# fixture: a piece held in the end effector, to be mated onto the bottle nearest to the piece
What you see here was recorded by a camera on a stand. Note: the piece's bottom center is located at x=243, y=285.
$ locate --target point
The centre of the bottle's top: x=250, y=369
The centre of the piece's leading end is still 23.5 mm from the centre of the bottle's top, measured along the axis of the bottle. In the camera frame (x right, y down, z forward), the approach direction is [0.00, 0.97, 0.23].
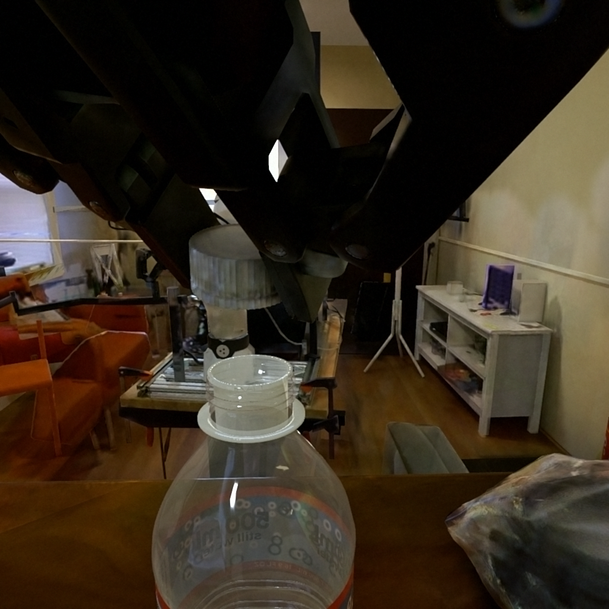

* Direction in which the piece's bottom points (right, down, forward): [-0.05, 0.88, 0.48]
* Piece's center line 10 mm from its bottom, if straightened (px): x=242, y=252
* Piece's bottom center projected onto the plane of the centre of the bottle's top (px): x=246, y=360
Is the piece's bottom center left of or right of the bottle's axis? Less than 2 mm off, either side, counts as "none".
none
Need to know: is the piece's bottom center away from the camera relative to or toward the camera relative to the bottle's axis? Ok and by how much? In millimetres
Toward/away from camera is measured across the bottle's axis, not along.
Away, 7 mm
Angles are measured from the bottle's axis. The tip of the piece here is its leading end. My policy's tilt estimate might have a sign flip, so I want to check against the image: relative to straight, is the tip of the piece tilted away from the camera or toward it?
The tip is tilted away from the camera.
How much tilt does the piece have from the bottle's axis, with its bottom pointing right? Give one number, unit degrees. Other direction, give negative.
-1
